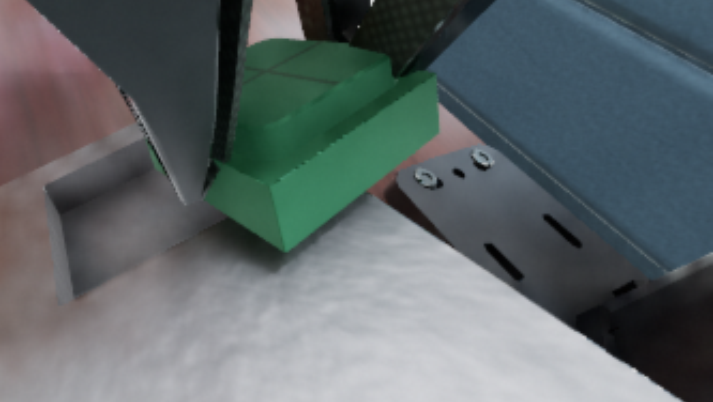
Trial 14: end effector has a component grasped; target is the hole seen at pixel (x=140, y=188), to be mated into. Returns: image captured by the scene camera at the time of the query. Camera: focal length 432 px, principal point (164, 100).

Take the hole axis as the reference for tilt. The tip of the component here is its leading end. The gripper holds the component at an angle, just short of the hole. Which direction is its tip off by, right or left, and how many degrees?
Left, 3 degrees
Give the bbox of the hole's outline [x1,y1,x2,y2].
[43, 115, 275, 307]
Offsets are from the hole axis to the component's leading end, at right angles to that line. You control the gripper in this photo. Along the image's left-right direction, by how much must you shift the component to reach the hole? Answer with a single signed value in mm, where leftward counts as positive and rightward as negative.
+25.1 mm
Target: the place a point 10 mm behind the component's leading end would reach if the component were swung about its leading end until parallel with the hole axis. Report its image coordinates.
(268, 98)
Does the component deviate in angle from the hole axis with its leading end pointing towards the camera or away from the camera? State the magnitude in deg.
3 degrees towards
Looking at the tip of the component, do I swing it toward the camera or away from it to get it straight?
Away
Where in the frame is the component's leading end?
(283, 152)
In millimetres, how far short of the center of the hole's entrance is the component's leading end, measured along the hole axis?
3.5 mm
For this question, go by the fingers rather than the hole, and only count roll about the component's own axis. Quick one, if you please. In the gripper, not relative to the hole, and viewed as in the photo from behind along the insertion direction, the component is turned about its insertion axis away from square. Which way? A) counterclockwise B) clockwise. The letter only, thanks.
A
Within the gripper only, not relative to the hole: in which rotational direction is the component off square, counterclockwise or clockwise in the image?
Counterclockwise
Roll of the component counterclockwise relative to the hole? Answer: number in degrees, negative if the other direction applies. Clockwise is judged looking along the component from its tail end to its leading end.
13
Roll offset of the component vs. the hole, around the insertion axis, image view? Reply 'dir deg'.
ccw 13
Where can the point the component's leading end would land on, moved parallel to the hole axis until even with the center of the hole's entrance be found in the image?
(287, 170)
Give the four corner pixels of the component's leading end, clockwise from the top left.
(154, 168), (281, 95), (441, 132), (285, 253)
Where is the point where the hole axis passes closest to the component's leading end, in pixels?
(133, 173)
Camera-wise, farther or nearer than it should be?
Nearer
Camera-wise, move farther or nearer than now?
Farther
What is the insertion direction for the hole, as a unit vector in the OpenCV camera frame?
[0.32, 0.86, 0.40]
